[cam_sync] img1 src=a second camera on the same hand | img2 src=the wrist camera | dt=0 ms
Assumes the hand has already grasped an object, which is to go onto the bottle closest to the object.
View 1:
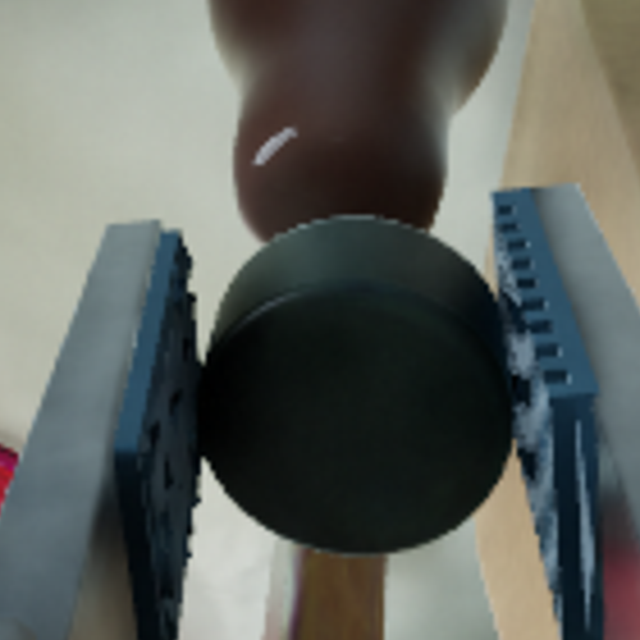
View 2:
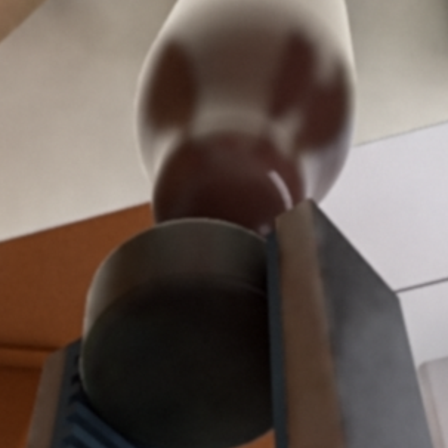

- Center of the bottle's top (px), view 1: [335, 211]
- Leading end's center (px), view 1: [360, 346]
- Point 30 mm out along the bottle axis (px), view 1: [318, 390]
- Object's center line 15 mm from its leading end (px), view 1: [352, 428]
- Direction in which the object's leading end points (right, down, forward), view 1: [0.09, -0.33, 0.94]
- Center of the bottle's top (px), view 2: [225, 221]
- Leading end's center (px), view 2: [194, 308]
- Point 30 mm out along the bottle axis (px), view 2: [209, 301]
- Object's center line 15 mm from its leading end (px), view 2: [196, 373]
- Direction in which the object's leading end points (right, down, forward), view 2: [-0.07, -0.52, 0.85]
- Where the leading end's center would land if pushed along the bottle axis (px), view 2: [209, 241]
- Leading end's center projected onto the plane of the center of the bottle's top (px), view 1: [370, 201]

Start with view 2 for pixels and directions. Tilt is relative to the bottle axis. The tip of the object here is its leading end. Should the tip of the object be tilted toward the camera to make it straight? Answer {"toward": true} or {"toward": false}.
{"toward": false}

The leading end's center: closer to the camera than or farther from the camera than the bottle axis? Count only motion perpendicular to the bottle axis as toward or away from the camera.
Farther

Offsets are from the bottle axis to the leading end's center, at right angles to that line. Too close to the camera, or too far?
Too far.

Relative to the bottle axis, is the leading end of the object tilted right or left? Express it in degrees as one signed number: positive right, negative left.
-8

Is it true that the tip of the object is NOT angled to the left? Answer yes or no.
no

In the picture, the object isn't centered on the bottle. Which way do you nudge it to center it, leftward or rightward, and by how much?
Rightward, 1.9 mm

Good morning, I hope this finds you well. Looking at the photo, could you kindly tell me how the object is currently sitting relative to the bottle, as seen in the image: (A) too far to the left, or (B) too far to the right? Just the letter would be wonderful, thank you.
A
